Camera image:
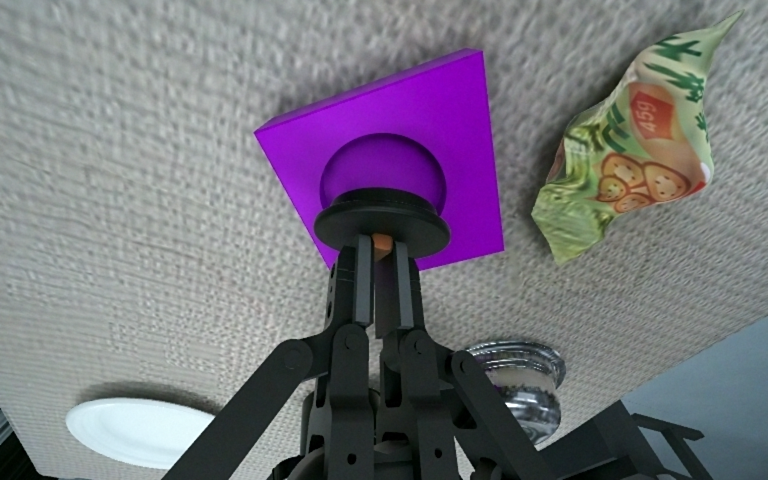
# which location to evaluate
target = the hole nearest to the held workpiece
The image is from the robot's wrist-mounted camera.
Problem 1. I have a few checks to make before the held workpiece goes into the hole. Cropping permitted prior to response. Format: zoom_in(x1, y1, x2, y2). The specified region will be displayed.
zoom_in(260, 80, 490, 310)
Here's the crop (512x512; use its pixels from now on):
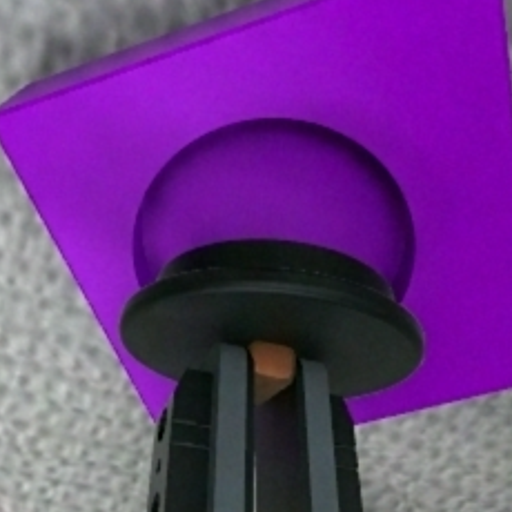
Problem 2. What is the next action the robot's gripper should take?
Tilt the held workpiece's back end 4° to the right and 34° toward the viewer, pivoting on its leading end. Then push it straight in.
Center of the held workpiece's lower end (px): (274, 300)
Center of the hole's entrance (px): (273, 262)
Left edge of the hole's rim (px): (133, 262)
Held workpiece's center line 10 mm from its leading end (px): (271, 345)
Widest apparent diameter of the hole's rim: 283 px
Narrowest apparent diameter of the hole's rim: 256 px
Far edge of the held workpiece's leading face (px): (279, 344)
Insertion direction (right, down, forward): [0.00, -0.57, 0.82]
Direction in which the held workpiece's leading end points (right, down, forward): [0.07, -0.93, 0.36]
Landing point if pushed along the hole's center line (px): (274, 265)
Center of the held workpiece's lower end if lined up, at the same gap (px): (273, 296)
